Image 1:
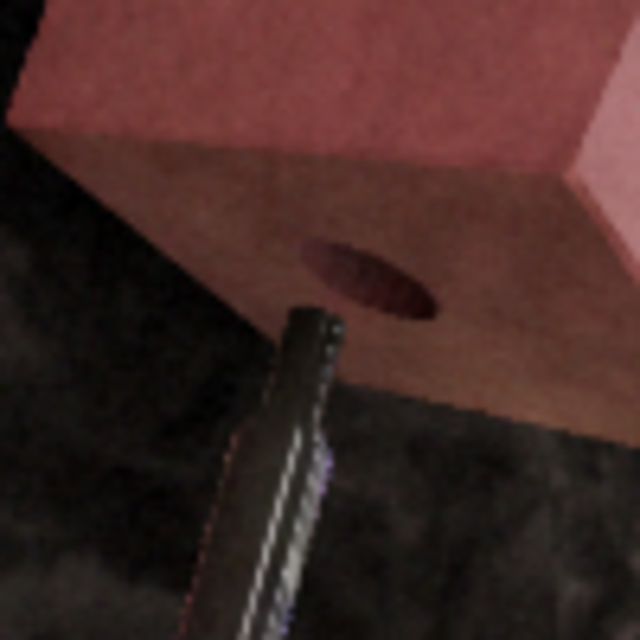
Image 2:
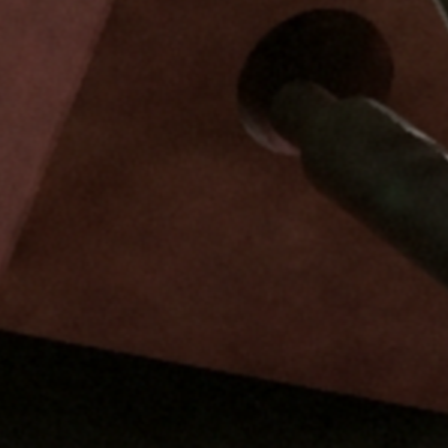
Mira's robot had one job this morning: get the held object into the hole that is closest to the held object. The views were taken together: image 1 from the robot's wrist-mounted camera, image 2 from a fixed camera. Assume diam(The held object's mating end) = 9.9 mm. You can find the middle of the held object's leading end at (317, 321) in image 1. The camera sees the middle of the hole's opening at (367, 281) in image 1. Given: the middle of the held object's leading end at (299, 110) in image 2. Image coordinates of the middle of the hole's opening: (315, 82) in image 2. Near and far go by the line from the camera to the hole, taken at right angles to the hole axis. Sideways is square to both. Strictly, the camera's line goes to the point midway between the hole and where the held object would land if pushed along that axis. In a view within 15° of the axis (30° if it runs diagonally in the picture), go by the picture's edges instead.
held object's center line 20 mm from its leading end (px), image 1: (263, 517)
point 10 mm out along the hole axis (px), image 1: (326, 378)
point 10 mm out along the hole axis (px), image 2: (351, 131)
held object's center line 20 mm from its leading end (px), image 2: (380, 170)
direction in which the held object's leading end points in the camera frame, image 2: [-0.38, -0.32, 0.87]
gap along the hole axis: 6.0 mm
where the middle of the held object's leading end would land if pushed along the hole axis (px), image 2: (277, 81)
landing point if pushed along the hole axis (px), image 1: (341, 261)

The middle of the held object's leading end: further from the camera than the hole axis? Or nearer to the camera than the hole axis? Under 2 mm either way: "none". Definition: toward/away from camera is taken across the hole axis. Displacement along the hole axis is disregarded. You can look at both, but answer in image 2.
nearer

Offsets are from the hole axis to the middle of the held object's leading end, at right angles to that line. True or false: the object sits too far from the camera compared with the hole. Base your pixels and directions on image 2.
False

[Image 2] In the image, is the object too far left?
Yes

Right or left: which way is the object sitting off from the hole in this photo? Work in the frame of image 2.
left

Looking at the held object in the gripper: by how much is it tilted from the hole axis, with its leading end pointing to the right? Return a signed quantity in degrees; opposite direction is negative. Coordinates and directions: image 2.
-7.9

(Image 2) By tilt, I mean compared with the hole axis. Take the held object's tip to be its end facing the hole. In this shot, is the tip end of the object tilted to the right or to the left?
It's tilted to the left.

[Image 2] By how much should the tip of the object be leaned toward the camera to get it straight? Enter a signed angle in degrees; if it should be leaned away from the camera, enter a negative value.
8.7°

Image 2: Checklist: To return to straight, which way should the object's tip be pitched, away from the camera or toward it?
The tip should be pitched 8.7° toward the camera.

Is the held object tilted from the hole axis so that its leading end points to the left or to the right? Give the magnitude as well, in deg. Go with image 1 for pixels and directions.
left, 7.0°

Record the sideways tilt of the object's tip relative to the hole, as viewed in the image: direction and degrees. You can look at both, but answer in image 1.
Left, 7.0°
